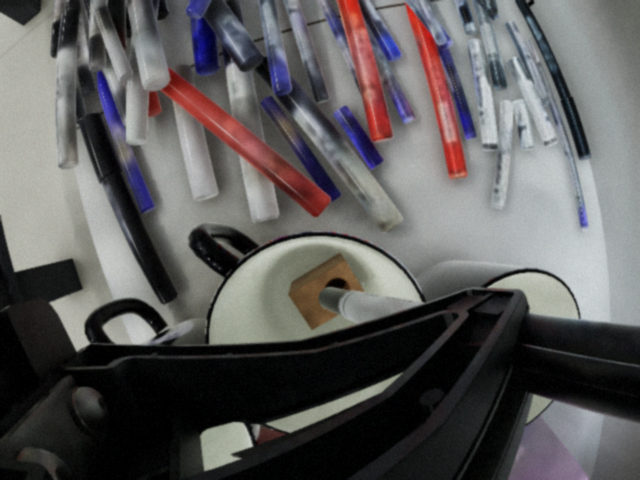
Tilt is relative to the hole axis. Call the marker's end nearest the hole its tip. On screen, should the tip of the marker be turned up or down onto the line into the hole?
up
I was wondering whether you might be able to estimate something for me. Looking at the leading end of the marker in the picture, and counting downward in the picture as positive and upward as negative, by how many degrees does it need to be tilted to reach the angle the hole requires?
-9°
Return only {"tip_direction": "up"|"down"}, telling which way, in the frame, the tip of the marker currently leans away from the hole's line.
{"tip_direction": "down"}
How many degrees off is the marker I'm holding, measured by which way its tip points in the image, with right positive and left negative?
-15°
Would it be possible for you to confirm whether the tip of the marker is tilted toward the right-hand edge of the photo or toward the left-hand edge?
It is tilted toward the left-hand edge.
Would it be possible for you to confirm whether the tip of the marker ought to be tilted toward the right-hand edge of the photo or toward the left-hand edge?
It ought to be tilted toward the right-hand edge.
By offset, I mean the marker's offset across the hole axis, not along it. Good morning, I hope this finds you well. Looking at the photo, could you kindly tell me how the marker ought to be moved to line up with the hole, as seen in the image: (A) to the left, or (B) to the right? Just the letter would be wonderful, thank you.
B
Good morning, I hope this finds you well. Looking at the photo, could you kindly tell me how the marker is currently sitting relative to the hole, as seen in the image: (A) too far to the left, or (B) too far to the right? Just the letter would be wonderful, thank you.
A
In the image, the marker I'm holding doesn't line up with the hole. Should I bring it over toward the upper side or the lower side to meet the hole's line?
lower
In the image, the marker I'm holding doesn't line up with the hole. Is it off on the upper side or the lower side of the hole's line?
upper
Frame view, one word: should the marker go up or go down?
down
